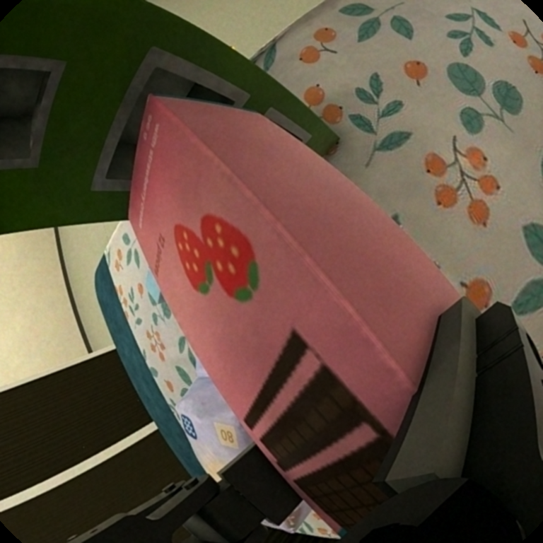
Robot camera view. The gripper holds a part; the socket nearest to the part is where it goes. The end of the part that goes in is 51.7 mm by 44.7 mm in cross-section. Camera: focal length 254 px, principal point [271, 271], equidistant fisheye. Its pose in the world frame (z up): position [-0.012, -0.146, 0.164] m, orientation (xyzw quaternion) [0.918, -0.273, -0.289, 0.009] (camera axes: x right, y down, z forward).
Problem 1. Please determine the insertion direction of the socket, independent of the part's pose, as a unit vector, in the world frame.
[-0.13, 0.99, 0.00]
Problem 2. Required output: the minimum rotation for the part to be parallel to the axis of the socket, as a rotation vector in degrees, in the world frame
[7, 1, -5]
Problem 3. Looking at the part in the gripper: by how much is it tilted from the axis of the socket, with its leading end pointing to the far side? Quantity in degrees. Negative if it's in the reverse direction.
+8.6
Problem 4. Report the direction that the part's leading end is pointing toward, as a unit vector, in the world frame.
[-0.22, 0.97, -0.12]
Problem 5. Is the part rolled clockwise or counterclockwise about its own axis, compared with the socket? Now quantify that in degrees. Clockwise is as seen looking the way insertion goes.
counterclockwise, 12.4°
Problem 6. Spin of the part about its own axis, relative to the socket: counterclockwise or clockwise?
counterclockwise
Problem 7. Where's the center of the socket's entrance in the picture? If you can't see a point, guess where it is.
[169, 135]
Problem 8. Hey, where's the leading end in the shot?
[187, 160]
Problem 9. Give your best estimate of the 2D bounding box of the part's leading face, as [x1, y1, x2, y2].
[126, 92, 255, 218]
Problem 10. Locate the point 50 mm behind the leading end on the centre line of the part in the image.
[258, 248]
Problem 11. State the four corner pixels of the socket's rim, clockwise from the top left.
[155, 66], [236, 101], [181, 183], [103, 179]
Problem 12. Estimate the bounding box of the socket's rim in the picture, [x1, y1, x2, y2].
[103, 66, 236, 183]
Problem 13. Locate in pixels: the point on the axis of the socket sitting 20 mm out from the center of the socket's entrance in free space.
[188, 159]
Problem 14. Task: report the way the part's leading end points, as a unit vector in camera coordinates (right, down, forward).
[-0.58, -0.74, 0.35]
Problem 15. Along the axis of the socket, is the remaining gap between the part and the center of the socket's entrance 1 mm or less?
no
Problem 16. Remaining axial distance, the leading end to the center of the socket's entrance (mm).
20.1 mm
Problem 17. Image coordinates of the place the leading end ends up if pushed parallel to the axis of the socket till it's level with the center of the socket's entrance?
[168, 135]
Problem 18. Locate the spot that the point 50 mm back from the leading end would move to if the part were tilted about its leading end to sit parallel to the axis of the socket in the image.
[261, 257]
